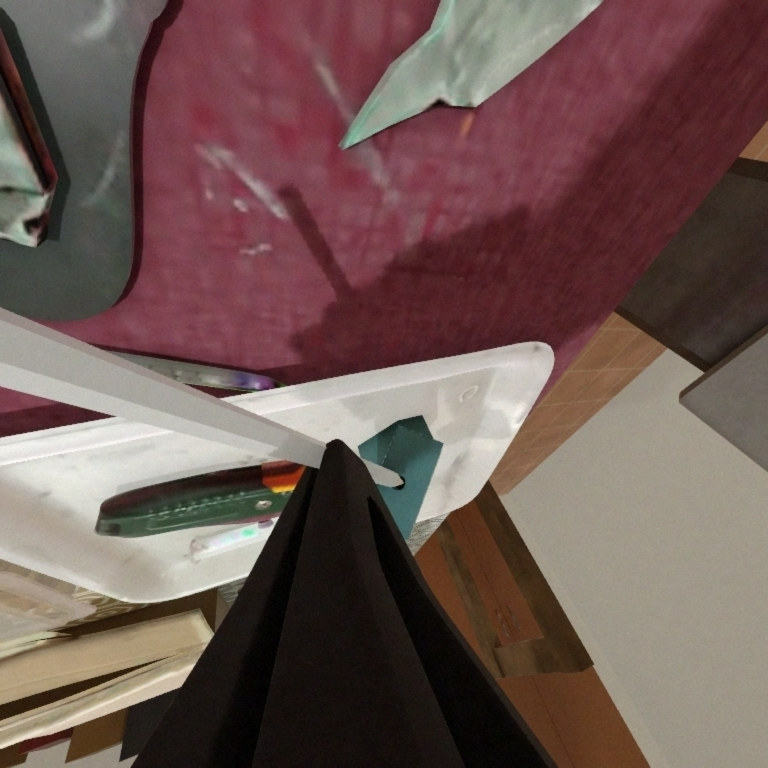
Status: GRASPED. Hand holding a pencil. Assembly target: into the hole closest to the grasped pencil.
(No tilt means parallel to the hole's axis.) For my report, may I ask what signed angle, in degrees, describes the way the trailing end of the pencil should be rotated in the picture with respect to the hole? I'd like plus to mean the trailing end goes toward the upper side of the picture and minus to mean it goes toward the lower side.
-4°
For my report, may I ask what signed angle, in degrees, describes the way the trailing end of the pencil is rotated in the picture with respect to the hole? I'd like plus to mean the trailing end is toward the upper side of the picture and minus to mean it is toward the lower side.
+4°
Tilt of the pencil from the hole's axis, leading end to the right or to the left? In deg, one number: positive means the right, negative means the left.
11
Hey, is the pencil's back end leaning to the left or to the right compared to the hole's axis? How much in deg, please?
left, 11 degrees
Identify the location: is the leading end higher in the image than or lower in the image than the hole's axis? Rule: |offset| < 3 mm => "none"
none
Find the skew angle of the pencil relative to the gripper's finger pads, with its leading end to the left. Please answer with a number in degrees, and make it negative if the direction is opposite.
0
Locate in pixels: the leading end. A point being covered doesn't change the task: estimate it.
(402, 482)
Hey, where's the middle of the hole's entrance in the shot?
(397, 482)
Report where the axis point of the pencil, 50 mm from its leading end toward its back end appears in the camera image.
(355, 466)
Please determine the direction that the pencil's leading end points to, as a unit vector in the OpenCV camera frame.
[0.33, 0.38, 0.86]
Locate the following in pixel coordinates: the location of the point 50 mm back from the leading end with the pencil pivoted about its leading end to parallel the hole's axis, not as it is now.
(386, 477)
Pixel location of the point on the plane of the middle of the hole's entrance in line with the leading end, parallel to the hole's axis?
(402, 482)
